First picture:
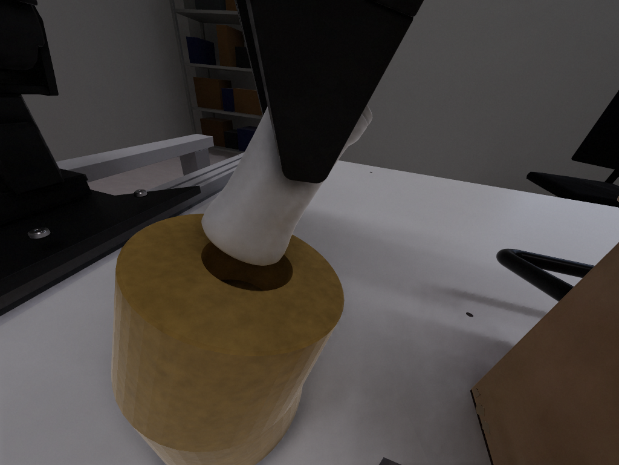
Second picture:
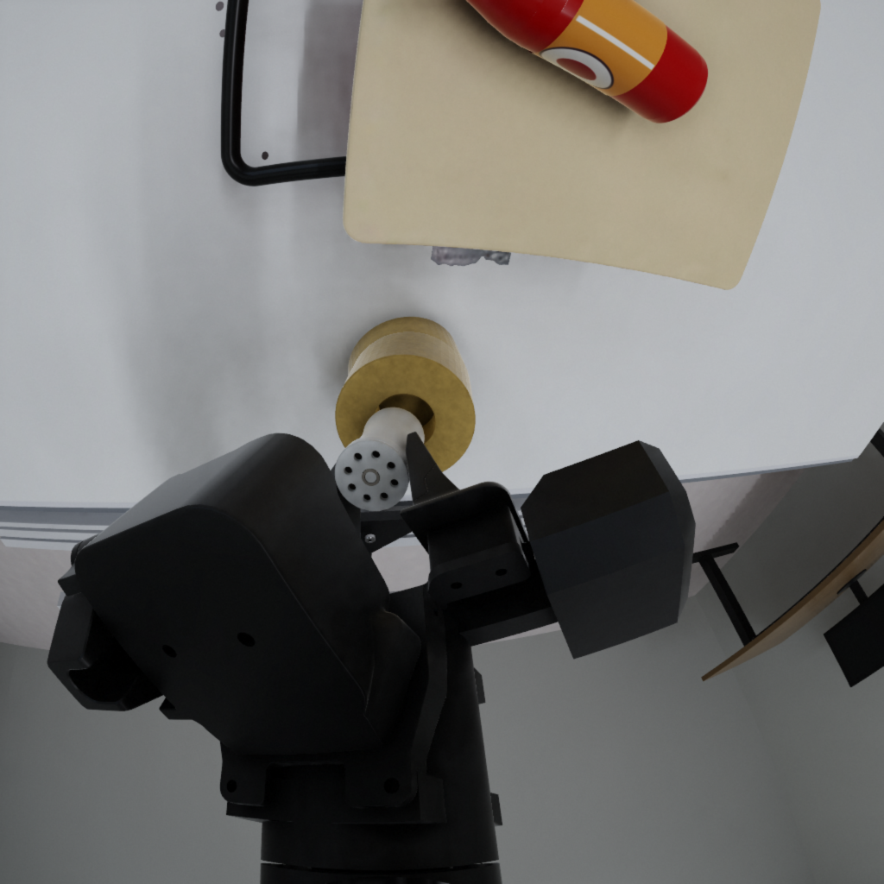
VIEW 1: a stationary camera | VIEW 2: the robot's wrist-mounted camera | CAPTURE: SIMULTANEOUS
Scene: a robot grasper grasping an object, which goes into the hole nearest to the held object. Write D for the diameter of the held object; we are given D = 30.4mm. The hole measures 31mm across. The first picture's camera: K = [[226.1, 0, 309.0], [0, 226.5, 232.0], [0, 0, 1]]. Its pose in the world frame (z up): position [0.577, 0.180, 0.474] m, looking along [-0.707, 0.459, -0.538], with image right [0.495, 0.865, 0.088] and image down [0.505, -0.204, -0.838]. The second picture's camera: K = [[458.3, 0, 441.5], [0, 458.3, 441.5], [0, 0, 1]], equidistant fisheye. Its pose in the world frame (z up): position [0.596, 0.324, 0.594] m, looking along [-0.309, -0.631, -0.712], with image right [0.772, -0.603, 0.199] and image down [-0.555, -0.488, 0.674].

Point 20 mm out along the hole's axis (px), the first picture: (266, 207)

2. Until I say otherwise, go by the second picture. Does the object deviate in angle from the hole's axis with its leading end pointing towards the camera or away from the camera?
Away
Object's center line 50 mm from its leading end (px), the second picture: (373, 472)
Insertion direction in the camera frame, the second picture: [0.00, -0.49, 0.87]
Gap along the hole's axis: 4 mm

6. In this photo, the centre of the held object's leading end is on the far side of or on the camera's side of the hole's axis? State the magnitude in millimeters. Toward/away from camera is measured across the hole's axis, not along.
Far side, 7 mm

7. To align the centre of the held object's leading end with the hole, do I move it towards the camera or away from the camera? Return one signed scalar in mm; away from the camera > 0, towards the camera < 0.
-7
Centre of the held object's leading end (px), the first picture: (243, 239)
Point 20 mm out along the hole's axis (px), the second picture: (401, 442)
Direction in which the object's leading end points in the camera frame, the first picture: [-0.54, 0.79, 0.29]

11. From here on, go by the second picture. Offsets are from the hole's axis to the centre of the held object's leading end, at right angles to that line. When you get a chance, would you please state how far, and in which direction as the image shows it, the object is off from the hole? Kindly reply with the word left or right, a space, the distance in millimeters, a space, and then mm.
left 4 mm
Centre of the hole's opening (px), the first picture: (250, 259)
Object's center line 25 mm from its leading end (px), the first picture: (278, 179)
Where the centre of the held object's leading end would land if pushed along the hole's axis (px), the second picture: (395, 432)
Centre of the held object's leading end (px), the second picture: (394, 436)
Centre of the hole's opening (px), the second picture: (404, 422)
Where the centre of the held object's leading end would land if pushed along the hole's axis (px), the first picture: (240, 247)
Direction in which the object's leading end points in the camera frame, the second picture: [0.07, -0.30, 0.95]

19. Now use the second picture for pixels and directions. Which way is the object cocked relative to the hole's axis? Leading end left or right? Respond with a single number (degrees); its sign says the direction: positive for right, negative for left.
6

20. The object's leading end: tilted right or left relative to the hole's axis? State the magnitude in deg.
Right, 6 degrees

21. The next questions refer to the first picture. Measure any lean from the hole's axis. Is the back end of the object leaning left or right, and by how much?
Right, 13°

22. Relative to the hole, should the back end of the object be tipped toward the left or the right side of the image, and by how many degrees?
Toward the left side, 13 degrees
